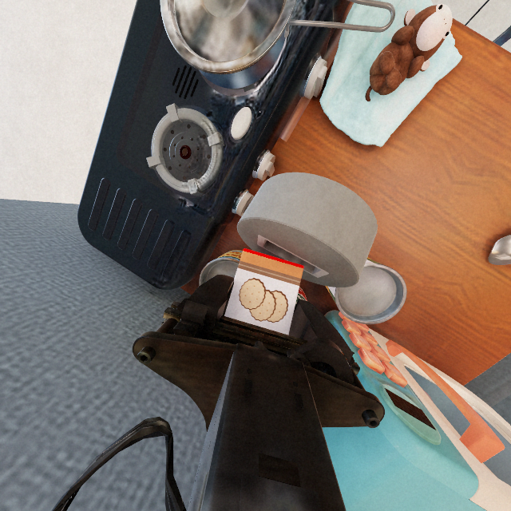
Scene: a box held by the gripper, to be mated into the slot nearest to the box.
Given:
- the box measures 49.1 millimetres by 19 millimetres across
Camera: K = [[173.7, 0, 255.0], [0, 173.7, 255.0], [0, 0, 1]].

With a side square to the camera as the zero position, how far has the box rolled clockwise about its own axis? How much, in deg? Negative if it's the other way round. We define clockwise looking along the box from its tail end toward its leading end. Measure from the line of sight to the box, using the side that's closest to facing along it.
6

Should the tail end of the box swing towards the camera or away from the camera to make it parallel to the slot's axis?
Towards

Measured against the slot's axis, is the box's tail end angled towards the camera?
No

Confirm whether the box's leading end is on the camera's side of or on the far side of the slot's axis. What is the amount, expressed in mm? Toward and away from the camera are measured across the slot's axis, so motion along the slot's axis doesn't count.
Unclear from this view: probably between 7.0 mm to the camera's side and 5.0 mm to the far side. A closer look or another angle would help.

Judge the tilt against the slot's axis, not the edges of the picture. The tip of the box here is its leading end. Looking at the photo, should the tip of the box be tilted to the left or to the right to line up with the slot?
To the right.

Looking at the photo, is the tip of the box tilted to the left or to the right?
To the left.

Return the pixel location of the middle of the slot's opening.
[290, 257]

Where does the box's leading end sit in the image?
[272, 258]

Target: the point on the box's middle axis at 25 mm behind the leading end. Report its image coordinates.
[264, 289]

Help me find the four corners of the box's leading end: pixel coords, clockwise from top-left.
[244, 247], [305, 265], [298, 268], [244, 252]

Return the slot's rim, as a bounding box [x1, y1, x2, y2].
[262, 239, 322, 274]

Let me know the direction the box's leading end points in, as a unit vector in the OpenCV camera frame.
[0.28, -0.94, 0.21]

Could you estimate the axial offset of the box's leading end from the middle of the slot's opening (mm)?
7.6

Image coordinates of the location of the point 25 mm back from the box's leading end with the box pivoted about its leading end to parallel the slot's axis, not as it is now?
[258, 286]

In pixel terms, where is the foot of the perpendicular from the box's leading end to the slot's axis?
[286, 265]

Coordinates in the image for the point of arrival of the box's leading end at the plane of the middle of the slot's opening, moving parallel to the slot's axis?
[277, 250]
